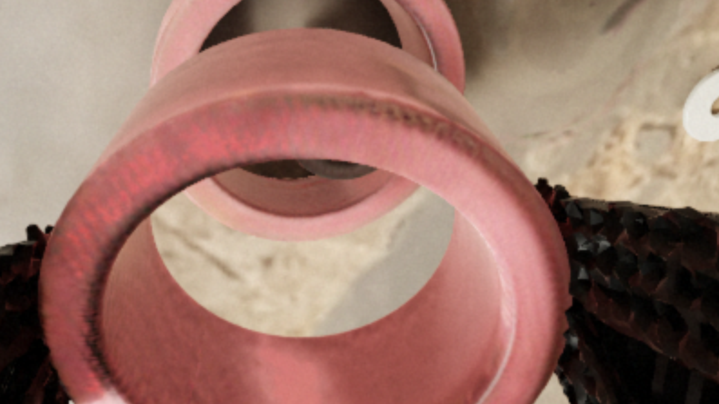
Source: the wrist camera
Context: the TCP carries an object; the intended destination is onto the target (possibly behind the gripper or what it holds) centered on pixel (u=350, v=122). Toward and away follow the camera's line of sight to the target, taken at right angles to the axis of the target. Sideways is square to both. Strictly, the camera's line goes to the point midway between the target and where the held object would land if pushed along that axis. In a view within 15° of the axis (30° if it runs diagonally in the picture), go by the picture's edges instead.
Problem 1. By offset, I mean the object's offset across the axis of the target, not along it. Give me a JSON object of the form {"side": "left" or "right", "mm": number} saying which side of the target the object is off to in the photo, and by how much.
{"side": "left", "mm": 17.5}

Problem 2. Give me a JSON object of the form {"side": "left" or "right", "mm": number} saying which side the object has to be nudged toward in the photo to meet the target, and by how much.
{"side": "right", "mm": 17.5}

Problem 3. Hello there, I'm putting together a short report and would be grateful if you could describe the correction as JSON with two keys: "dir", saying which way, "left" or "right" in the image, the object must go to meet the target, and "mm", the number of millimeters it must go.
{"dir": "right", "mm": 17.5}

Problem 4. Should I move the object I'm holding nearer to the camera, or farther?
I should move it nearer.

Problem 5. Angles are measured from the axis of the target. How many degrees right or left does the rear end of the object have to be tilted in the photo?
10.6° right.

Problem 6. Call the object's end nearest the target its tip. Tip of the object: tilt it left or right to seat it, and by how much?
Left by 10.6°
